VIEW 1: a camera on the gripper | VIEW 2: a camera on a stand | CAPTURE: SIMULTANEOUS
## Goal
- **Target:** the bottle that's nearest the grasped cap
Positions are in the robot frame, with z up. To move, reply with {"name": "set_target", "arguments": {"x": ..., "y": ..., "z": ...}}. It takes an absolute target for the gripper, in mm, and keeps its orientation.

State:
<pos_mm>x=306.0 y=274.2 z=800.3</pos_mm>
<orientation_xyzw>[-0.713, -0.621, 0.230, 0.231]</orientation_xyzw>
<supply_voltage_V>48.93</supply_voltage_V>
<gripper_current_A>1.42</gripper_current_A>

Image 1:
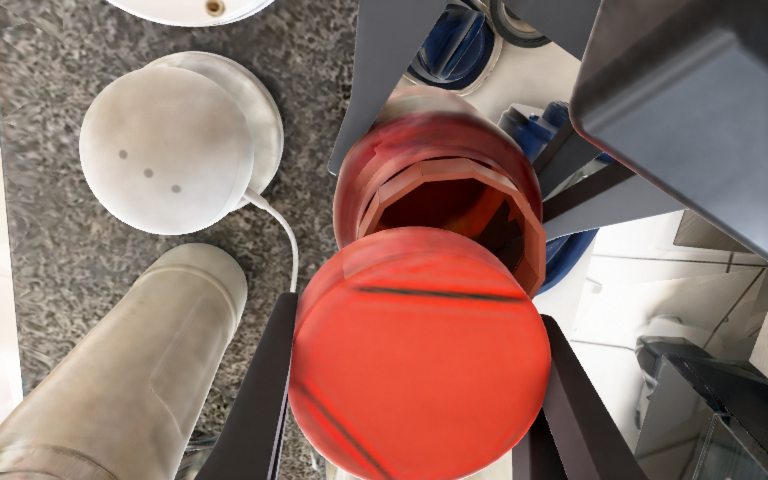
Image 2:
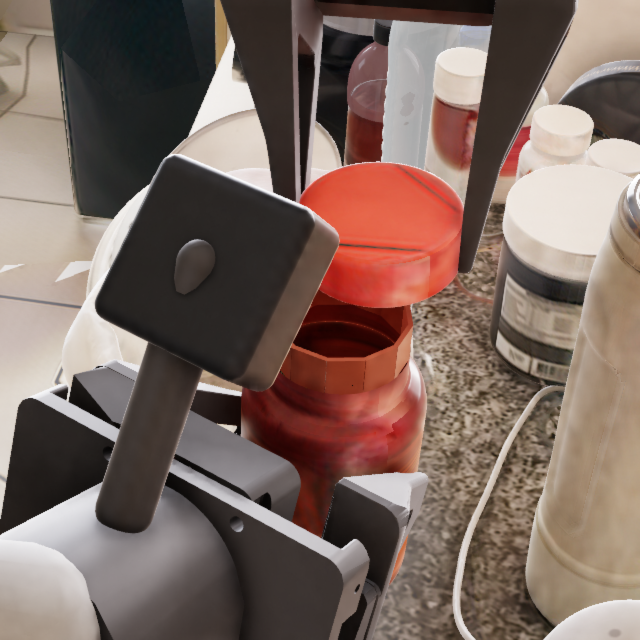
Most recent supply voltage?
48.93 V
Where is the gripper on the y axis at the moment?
274.2
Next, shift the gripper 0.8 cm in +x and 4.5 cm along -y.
{"name": "set_target", "arguments": {"x": 314.0, "y": 229.2, "z": 800.3}}
